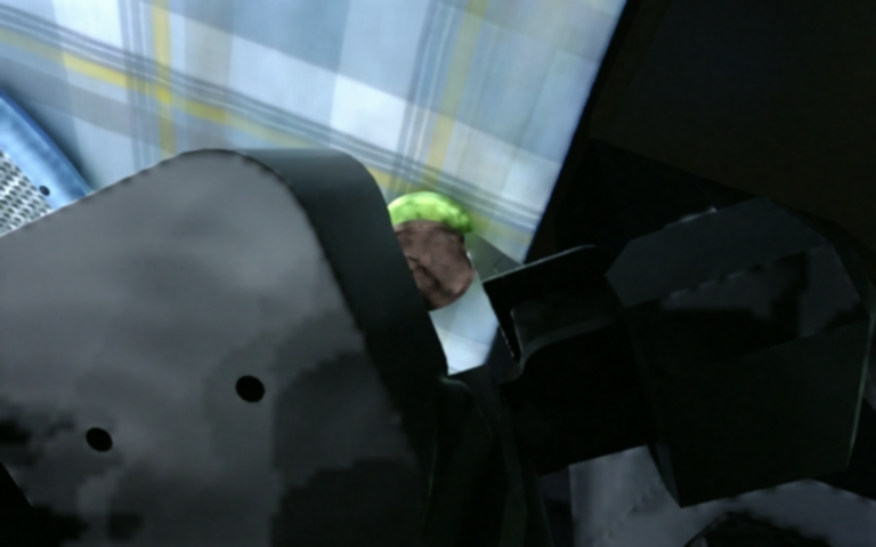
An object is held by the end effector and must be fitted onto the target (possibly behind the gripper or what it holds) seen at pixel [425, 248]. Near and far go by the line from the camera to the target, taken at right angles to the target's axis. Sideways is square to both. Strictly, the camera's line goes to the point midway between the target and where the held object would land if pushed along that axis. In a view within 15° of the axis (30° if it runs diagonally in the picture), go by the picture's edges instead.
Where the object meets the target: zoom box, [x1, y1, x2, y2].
[310, 140, 500, 330]
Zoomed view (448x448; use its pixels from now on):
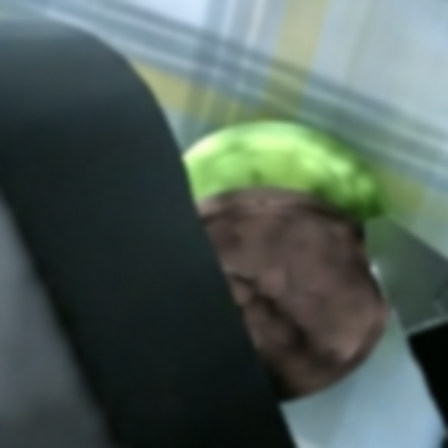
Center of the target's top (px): [272, 254]
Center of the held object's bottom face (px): [260, 291]
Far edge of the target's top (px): [230, 348]
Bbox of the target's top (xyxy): [151, 135, 399, 360]
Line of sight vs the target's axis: 30.6 deg
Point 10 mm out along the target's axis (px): [260, 282]
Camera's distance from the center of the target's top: 19.0 cm
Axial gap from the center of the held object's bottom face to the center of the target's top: 6 mm
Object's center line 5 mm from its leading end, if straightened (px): [253, 306]
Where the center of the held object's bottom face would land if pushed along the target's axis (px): [268, 274]

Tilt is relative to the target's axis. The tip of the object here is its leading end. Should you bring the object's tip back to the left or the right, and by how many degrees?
The right, 10.7°

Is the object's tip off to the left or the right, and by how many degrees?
The left, 10.7°

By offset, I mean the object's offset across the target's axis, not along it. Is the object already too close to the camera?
No
